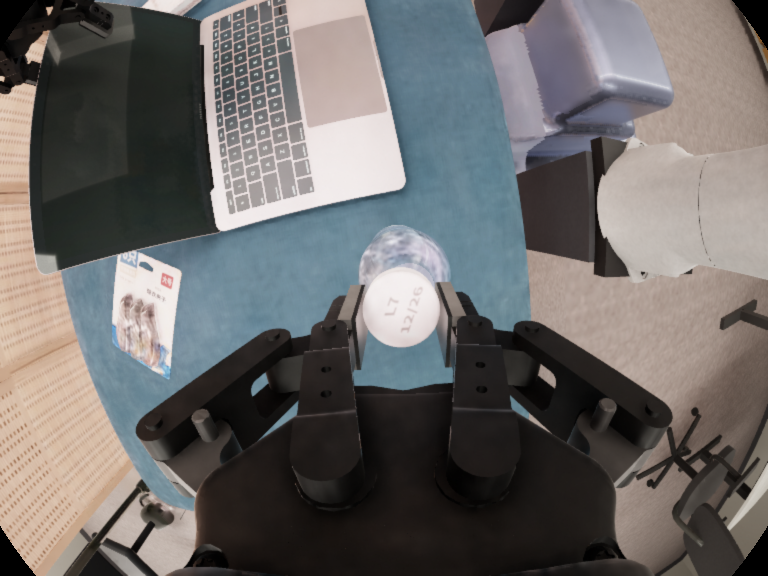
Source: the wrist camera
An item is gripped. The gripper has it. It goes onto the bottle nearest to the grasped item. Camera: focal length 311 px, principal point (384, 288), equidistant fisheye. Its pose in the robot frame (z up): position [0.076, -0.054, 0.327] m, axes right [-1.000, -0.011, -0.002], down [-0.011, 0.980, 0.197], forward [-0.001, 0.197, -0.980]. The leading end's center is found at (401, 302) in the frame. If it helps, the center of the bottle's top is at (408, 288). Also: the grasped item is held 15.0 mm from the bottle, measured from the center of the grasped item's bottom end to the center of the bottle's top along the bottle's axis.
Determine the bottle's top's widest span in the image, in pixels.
52 px
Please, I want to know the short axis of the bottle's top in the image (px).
50 px
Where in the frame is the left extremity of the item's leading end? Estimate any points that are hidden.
(365, 302)
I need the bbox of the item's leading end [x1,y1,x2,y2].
[366, 267, 435, 335]
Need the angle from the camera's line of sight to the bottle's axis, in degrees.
12.4 degrees
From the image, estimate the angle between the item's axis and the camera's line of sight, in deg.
10.3 degrees
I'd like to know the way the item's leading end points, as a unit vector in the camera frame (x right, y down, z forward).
[0.04, -0.13, 0.99]
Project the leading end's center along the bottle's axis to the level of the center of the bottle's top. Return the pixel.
(399, 295)
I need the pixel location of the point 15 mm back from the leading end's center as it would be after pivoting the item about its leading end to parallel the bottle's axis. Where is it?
(402, 311)
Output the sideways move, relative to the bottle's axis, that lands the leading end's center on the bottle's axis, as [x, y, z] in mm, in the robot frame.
[-4.7, -3.2, 0.0]
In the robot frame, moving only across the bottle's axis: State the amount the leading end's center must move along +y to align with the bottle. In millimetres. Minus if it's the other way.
-3.2
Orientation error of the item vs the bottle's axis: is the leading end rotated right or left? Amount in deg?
Right, 2.1 degrees
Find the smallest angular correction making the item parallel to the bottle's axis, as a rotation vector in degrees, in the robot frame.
[-4, -2, 0]
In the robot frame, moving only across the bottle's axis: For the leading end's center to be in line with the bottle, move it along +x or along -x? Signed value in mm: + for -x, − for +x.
4.7
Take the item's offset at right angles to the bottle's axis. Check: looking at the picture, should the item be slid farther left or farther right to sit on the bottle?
Farther right
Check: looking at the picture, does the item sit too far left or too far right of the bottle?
Too far left
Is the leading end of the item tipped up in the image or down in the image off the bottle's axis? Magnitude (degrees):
Down, 3.7 degrees
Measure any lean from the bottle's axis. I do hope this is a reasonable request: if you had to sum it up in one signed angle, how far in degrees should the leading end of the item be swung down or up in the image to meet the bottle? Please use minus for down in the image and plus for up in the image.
+3.7°
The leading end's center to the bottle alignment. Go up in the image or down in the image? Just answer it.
Up
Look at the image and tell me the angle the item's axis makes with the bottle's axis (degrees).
4.3 degrees
